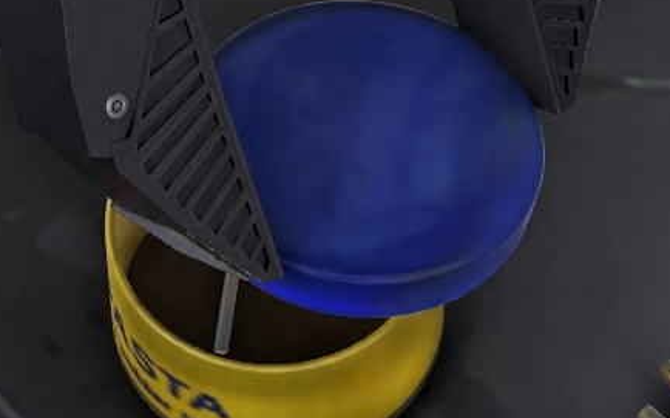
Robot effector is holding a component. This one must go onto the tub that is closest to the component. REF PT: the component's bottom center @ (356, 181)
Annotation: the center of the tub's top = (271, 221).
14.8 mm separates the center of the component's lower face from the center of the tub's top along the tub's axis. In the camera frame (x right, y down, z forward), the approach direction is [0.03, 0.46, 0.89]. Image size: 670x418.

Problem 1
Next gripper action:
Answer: Tilt the component's rear end 4° to the left and 10° nearer to the camera, pivoting on its bottom. Shift the component 0.016 m to the left and 0.001 m nearer to the camera. Then guide it straight on.
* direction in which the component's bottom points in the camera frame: [-0.05, 0.60, 0.80]
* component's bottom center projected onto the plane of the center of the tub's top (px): (355, 217)
